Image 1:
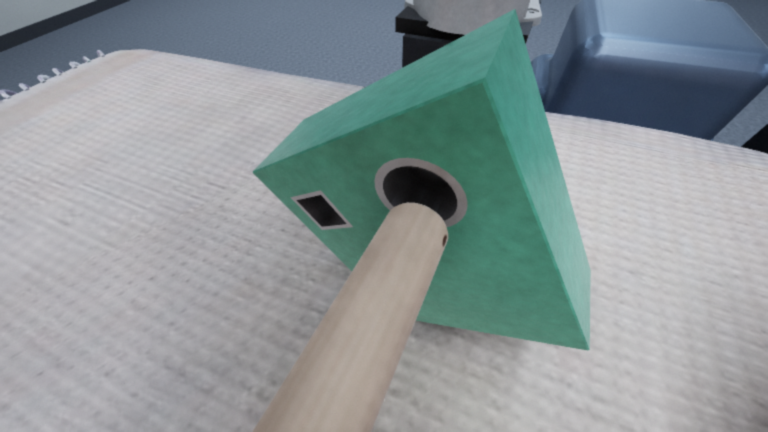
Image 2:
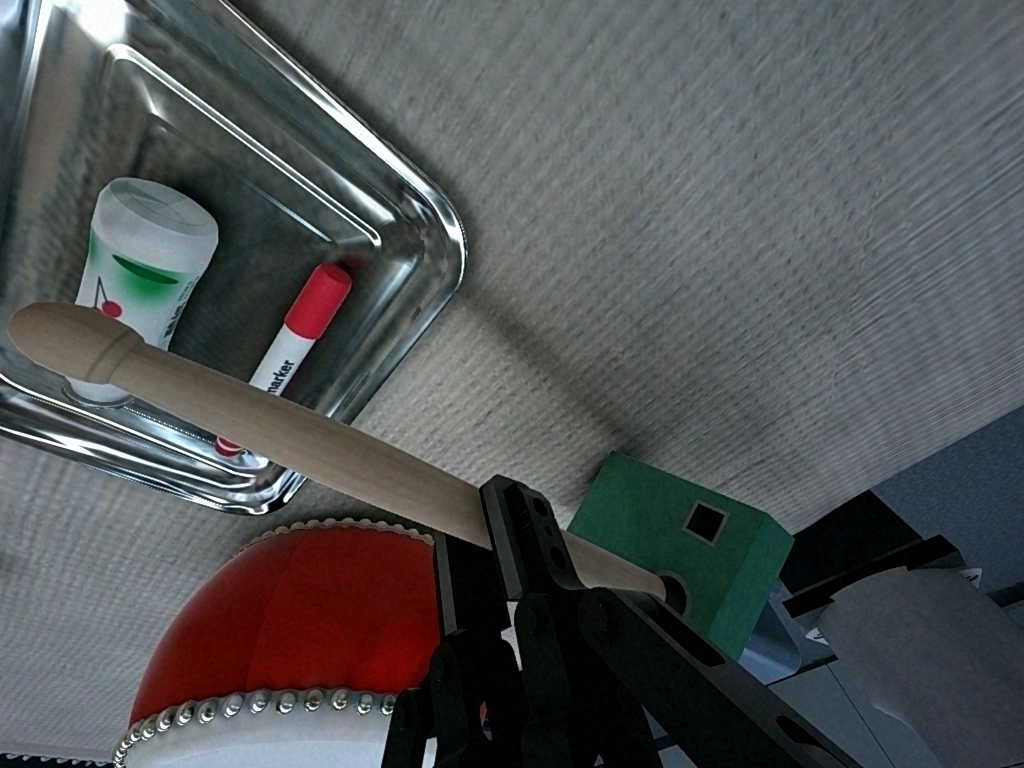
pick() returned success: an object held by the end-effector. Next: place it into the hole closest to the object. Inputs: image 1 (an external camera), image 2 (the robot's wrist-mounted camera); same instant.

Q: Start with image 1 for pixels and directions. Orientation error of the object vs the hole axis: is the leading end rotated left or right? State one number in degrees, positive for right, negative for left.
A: 2
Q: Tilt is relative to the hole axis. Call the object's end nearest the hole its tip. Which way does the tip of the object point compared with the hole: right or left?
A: Right
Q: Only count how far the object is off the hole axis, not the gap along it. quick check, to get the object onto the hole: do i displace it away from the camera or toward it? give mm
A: toward the camera, 1.3 mm
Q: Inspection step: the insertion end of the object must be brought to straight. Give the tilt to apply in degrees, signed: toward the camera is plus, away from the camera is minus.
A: 5°
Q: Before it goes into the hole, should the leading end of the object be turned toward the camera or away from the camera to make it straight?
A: toward
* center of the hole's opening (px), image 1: (418, 196)
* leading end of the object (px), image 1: (419, 223)
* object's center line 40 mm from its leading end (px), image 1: (344, 371)
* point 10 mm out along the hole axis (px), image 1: (405, 223)
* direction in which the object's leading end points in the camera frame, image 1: [0.42, -0.66, 0.62]
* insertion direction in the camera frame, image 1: [0.40, -0.73, 0.55]
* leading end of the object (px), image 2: (651, 592)
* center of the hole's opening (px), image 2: (665, 598)
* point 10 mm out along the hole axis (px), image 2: (654, 592)
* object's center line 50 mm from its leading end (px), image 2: (595, 568)
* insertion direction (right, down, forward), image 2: [0.72, 0.55, 0.43]
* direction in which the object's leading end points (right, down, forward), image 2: [0.69, 0.51, 0.52]
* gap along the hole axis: 7.3 mm
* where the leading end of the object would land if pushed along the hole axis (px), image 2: (659, 596)
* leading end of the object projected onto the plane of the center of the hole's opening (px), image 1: (427, 204)
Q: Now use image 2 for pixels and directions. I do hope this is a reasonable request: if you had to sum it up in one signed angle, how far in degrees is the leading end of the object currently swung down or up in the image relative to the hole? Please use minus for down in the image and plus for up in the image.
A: +3°
